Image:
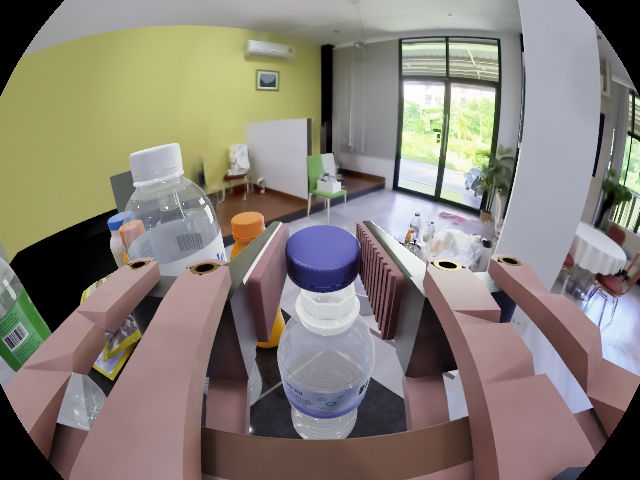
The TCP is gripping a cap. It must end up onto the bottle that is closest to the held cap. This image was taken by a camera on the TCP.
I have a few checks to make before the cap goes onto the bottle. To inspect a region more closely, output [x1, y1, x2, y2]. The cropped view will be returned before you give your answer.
[260, 200, 390, 330]
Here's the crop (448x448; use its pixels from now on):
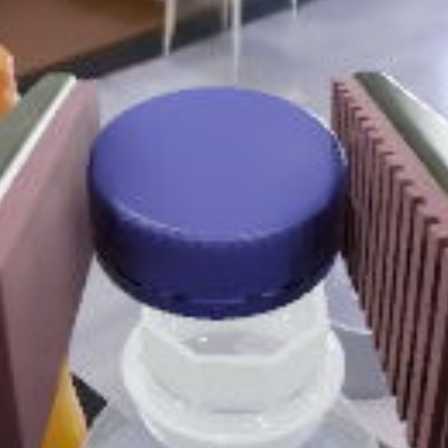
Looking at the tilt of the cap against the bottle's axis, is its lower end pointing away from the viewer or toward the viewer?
away
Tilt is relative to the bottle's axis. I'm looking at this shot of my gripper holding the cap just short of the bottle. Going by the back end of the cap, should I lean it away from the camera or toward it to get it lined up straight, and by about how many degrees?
Away from the camera, 7.4°
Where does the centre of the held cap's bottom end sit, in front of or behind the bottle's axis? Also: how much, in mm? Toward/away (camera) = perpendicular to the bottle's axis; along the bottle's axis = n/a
0.1 mm behind
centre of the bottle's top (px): (234, 301)
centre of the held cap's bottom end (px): (216, 227)
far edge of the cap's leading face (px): (218, 153)
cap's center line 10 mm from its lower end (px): (216, 163)
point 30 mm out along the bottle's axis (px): (239, 95)
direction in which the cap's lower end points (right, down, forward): [0.01, 0.81, 0.58]
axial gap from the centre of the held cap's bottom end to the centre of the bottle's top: 11.7 mm
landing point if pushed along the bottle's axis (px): (215, 300)
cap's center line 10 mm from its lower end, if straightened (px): (216, 157)
